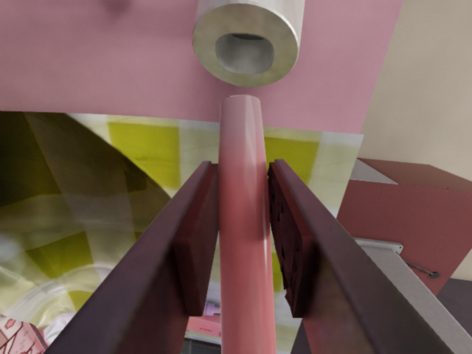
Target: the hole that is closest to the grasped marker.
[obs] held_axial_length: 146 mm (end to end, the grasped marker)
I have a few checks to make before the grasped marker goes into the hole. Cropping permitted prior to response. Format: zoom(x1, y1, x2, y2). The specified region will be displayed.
zoom(130, 0, 420, 290)
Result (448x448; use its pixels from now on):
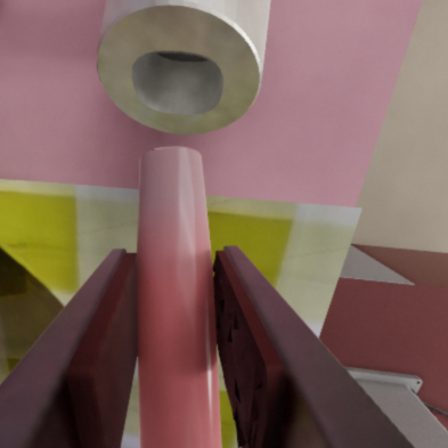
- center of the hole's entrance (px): [177, 87]
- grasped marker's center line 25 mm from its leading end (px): [173, 250]
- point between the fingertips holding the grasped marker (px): [175, 289]
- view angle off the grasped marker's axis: 62°
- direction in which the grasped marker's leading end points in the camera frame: [-0.03, -0.99, 0.11]
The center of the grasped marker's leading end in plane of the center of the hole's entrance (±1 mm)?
no
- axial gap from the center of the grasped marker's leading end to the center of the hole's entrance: 15.1 mm
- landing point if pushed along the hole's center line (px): [178, 103]
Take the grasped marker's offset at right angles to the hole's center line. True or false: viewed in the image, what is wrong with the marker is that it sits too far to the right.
True
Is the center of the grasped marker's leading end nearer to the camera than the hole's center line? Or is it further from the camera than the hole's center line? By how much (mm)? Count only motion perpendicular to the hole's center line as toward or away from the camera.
5.9 mm further
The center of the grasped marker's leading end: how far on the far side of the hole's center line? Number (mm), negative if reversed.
5.9
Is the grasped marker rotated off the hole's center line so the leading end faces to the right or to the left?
left
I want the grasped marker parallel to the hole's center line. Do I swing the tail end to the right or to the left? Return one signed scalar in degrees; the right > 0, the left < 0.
-10
